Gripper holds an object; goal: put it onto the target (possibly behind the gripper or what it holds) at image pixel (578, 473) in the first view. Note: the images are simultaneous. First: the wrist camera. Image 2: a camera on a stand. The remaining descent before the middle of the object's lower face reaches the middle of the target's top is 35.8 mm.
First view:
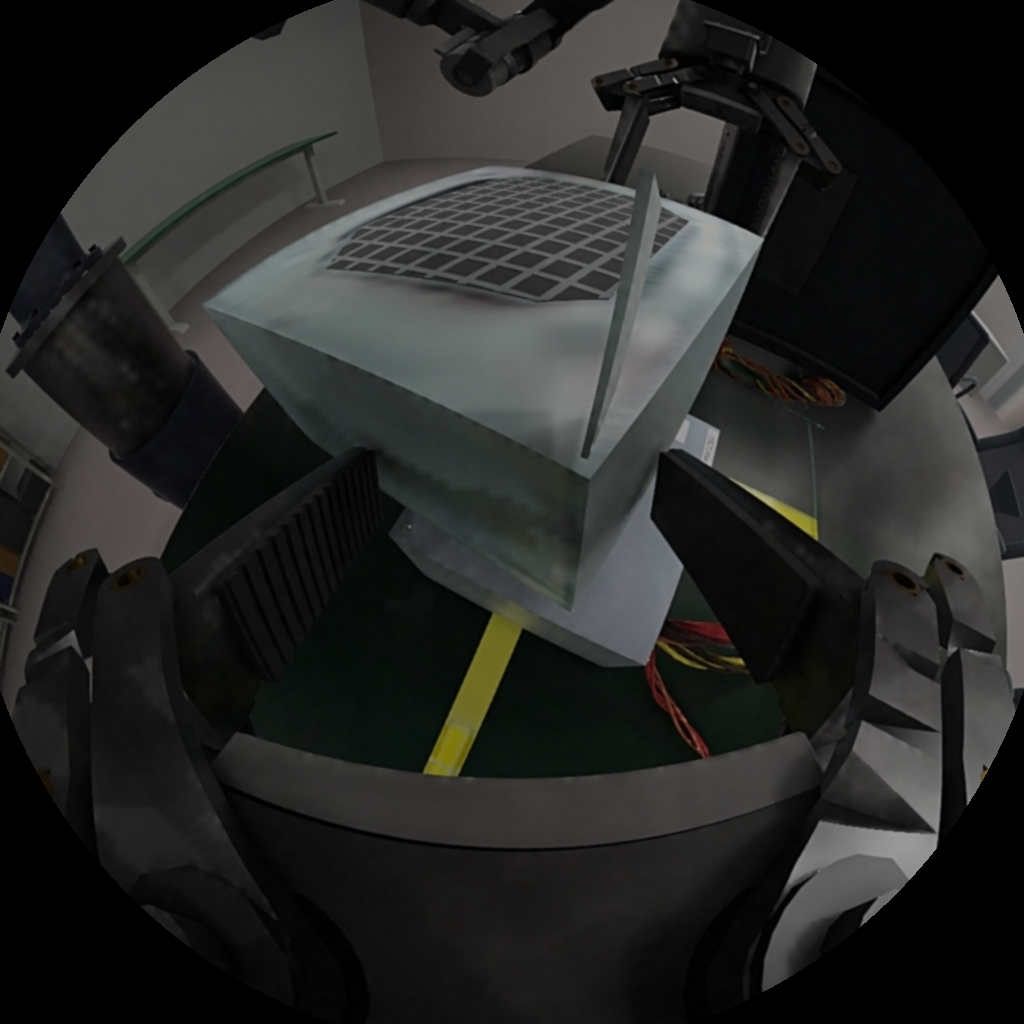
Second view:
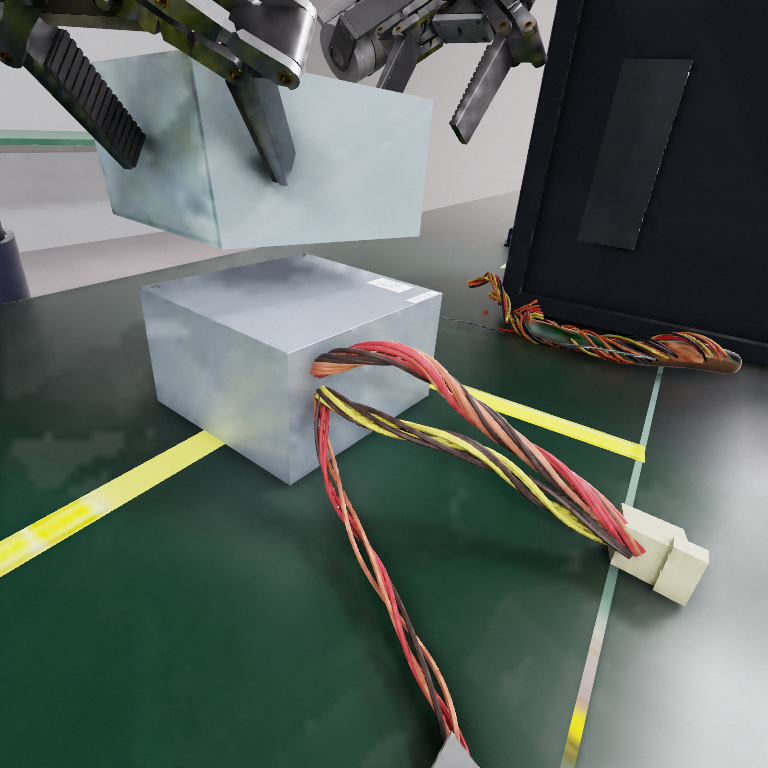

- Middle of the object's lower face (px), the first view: (522, 391)
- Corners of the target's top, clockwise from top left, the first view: (523, 344), (721, 429), (646, 667), (386, 534)
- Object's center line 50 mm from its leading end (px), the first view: (523, 300)
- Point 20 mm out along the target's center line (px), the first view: (584, 452)
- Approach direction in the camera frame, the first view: [0.00, 0.40, 0.92]
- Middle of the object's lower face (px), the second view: (269, 225)
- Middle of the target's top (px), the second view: (299, 289)
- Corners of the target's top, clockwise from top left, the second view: (137, 286), (305, 252), (443, 292), (287, 353)
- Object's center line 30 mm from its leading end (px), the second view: (268, 179)
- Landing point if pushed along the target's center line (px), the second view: (270, 275)
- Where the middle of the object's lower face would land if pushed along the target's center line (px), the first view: (520, 434)
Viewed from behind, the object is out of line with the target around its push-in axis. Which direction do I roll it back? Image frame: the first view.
Counterclockwise
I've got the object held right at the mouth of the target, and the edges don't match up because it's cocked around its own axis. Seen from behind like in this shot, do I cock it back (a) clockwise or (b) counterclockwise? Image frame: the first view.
b
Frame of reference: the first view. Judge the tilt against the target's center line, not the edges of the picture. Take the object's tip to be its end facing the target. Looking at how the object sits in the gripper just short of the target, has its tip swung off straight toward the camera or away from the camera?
Its tip has swung 4° toward the camera.
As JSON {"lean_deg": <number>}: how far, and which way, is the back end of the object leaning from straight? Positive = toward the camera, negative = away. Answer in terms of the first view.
{"lean_deg": -4}
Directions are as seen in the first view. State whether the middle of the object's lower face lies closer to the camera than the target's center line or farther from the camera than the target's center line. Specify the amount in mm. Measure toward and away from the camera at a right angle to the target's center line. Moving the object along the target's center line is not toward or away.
Farther, 18.7 mm
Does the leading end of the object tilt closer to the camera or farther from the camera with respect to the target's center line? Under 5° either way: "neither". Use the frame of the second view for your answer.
neither
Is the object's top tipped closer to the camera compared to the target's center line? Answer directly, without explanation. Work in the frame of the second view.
No
